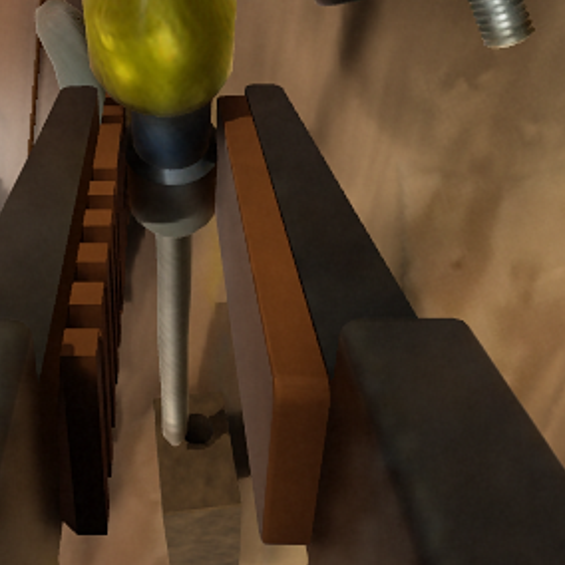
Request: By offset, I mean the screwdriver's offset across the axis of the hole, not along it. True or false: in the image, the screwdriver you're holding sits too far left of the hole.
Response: True
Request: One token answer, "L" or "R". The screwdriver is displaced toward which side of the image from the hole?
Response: L
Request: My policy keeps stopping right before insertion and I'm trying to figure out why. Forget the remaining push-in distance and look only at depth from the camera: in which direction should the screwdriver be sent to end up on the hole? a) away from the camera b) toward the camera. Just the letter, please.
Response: a
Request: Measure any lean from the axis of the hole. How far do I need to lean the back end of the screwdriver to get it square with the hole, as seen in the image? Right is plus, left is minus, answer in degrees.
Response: -3°
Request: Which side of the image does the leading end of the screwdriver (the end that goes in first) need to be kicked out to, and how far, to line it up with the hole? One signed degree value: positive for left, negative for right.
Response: -3°
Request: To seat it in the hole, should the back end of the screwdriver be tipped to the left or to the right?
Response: left
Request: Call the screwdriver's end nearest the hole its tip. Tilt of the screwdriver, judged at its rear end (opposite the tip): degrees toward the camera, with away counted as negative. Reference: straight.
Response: 3°
